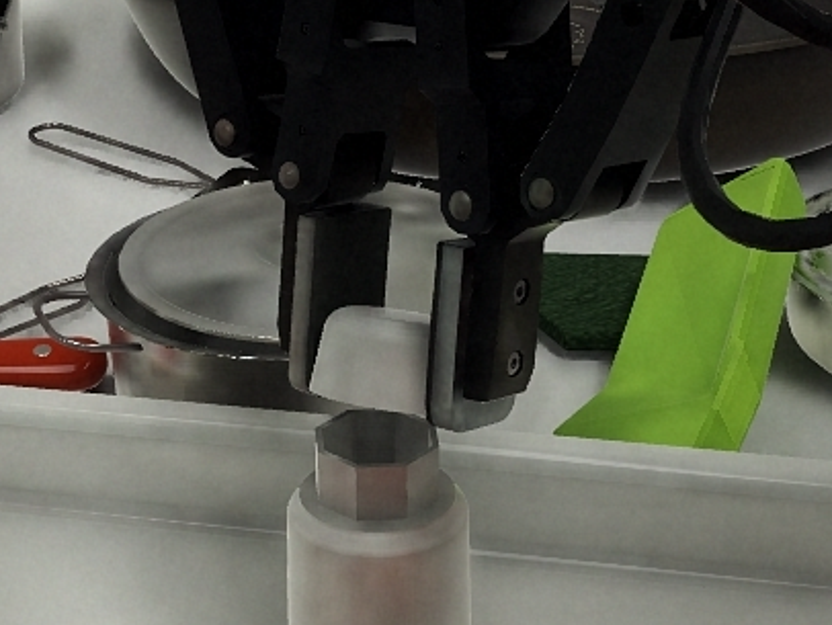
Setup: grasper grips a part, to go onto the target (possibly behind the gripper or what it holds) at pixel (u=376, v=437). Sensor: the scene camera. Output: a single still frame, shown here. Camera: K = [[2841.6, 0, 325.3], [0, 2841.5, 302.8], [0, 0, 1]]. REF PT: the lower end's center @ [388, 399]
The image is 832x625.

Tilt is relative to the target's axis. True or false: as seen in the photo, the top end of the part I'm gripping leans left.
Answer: False

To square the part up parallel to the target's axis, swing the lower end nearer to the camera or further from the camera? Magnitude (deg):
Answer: further, 20 degrees

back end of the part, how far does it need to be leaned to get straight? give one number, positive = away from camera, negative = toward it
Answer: -20°

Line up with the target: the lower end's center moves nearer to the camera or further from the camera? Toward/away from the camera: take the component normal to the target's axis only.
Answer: further

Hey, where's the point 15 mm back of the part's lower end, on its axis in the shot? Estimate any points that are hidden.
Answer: [399, 326]

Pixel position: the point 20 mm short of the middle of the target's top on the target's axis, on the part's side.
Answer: [375, 349]

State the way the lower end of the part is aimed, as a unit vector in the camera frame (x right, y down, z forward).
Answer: [-0.14, 0.98, 0.10]

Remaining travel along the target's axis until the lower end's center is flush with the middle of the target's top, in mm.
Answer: 10 mm

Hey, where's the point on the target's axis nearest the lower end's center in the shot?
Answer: [375, 395]

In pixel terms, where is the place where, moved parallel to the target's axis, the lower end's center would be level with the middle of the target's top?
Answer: [388, 442]

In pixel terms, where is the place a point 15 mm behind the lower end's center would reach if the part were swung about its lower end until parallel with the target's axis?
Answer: [387, 333]
